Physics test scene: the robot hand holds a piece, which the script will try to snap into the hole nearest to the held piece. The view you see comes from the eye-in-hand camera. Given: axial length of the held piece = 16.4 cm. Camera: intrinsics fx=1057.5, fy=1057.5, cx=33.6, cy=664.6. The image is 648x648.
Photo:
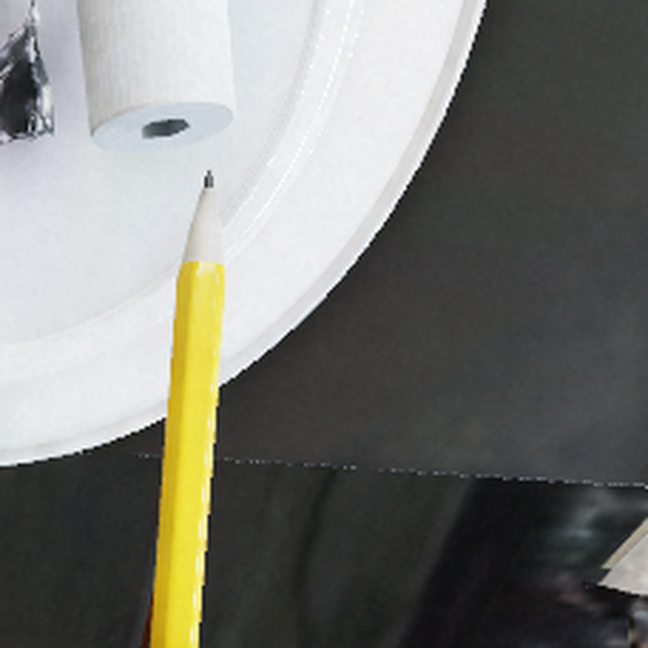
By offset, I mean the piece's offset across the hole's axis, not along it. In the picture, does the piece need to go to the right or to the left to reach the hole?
It needs to go to the left.

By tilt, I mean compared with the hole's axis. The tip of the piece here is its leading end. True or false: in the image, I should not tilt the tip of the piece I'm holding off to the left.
False

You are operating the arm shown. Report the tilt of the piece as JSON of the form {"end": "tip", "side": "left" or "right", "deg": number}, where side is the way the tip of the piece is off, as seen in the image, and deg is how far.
{"end": "tip", "side": "right", "deg": 9.8}

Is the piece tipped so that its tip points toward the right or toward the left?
Its tip points toward the right.
